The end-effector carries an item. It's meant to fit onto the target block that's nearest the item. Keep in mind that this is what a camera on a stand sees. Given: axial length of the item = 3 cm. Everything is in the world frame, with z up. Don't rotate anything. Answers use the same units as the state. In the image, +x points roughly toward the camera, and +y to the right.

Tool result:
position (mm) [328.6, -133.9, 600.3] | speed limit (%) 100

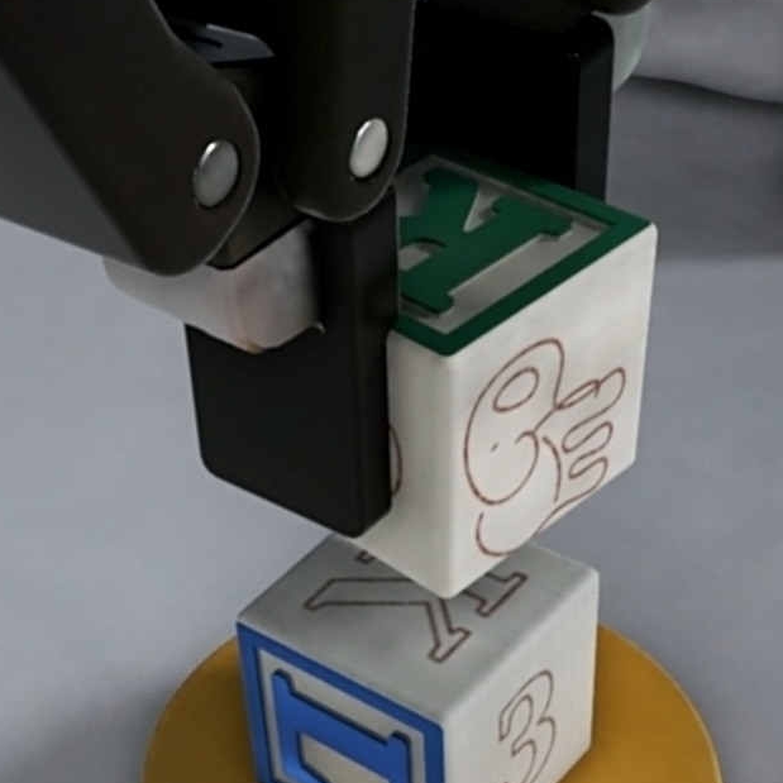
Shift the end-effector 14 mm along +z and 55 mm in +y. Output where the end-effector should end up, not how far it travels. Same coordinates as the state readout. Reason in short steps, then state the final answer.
Now at [328.6, -133.9, 600.3]
Move by [0.0, 55.0, 14.0]
x: 328.6 + 0.0 = 328.6
y: -133.9 + 55.0 = -78.9
z: 600.3 + 14.0 = 614.3
Final answer: [328.6, -78.9, 614.3]
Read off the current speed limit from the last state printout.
100%
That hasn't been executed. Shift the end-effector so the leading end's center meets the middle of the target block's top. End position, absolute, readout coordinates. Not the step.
[331.8, -137.0, 585.8]
